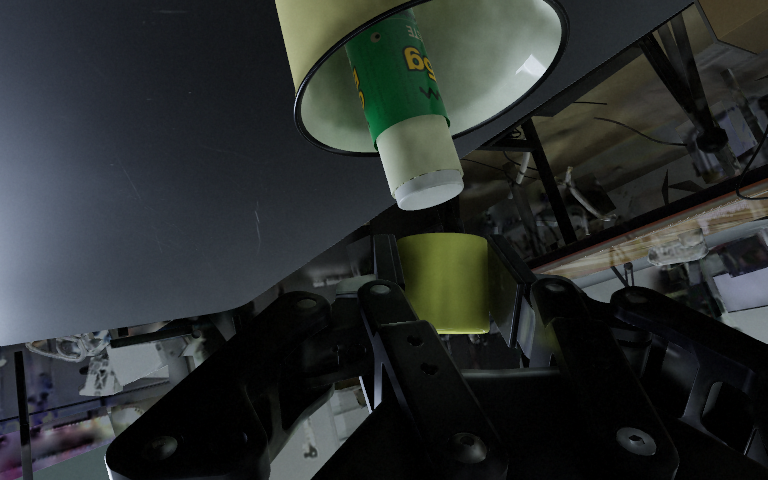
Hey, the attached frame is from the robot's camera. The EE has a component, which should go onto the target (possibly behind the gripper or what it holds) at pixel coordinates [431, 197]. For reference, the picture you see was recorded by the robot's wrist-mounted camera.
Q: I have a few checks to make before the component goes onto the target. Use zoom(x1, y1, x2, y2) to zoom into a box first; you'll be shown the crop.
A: zoom(300, 70, 600, 370)
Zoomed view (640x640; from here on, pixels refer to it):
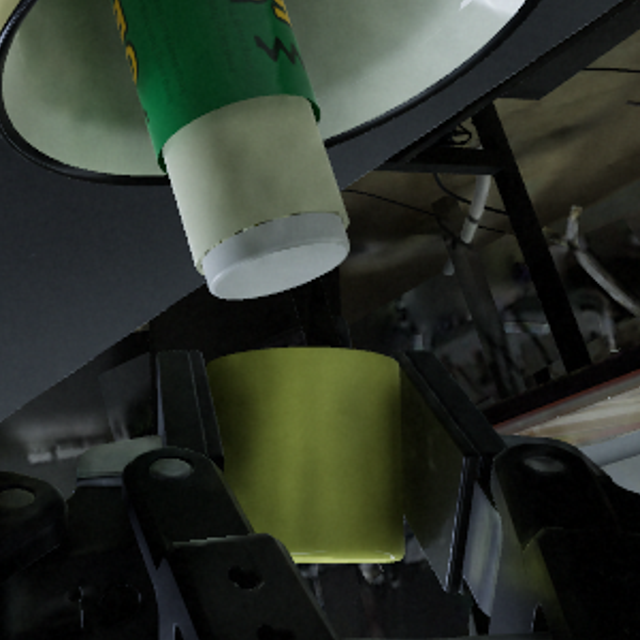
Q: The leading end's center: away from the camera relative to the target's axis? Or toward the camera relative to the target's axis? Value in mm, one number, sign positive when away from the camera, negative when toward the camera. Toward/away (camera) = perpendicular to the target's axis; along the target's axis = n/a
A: -9.4
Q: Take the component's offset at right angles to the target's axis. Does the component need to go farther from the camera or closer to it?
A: Farther from the camera, by 9.4 mm.
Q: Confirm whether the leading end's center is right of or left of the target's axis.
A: left
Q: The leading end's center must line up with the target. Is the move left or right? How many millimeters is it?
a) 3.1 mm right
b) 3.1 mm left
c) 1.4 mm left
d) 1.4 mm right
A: d
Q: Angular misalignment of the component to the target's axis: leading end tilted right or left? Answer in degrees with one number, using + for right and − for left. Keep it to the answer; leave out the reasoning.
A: 16
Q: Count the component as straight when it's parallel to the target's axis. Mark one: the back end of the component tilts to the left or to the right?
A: left
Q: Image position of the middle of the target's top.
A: (280, 272)
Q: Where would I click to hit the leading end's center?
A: (301, 367)
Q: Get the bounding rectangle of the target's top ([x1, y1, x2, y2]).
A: [211, 241, 351, 301]
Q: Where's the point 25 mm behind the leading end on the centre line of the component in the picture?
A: (303, 528)
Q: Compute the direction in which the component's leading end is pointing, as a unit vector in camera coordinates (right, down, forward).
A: [0.01, -0.98, 0.21]
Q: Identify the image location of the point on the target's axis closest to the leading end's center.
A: (312, 376)
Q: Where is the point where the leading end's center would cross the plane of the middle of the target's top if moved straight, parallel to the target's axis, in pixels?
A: (267, 259)
